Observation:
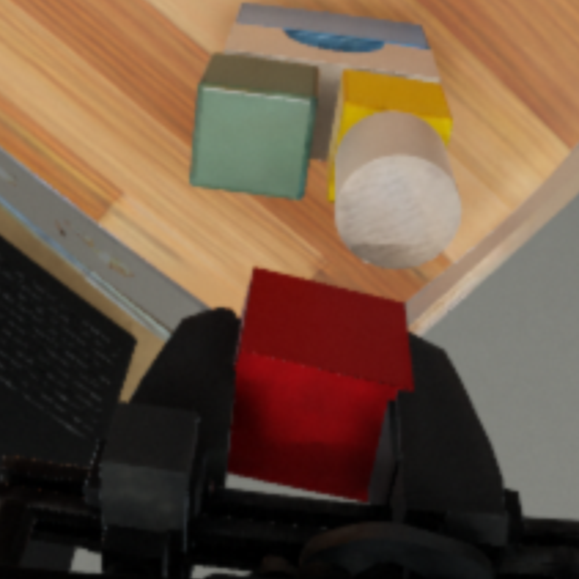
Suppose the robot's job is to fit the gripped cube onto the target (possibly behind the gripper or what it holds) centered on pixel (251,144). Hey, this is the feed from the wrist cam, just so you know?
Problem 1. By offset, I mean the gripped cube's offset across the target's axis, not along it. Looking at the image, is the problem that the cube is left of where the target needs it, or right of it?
It's right of it.
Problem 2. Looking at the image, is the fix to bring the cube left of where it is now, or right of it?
The fix is to bring it left.
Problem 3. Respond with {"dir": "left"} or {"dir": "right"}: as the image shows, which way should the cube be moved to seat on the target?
{"dir": "left"}
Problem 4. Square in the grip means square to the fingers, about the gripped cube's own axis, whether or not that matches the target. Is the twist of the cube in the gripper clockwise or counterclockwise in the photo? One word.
clockwise
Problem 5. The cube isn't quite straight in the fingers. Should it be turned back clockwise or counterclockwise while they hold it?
It should be turned back counterclockwise, 7.4 degrees.
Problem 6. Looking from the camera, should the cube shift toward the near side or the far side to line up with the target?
Near side
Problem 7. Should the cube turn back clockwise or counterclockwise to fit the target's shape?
counterclockwise
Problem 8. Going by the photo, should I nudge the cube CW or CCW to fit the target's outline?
Nudge it 7.3° CCW.
